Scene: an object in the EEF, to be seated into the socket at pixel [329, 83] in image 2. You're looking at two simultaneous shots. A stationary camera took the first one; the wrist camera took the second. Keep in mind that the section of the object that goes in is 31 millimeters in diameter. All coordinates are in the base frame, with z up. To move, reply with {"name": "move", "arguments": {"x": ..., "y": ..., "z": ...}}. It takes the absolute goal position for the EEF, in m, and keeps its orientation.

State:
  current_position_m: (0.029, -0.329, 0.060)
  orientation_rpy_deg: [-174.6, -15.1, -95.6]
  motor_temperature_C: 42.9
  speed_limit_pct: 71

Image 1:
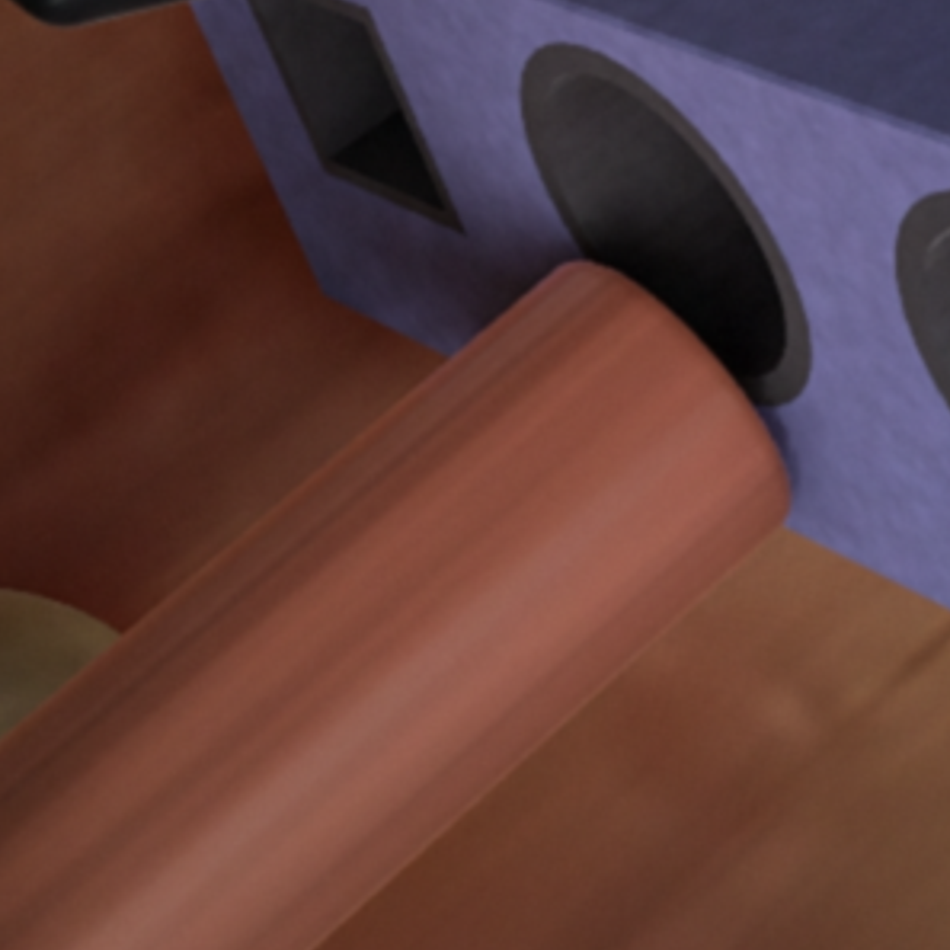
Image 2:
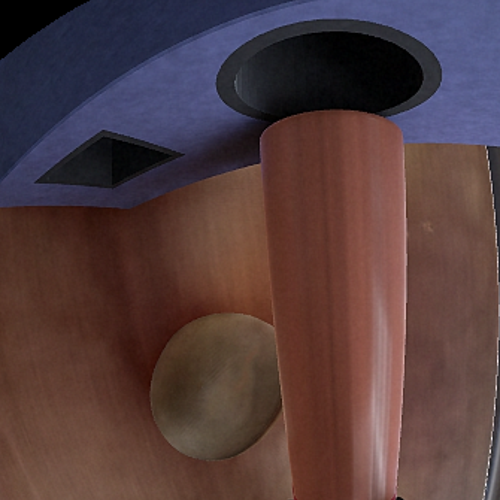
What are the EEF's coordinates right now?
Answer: (0.029, -0.329, 0.060)
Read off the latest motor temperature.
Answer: 42.9 C
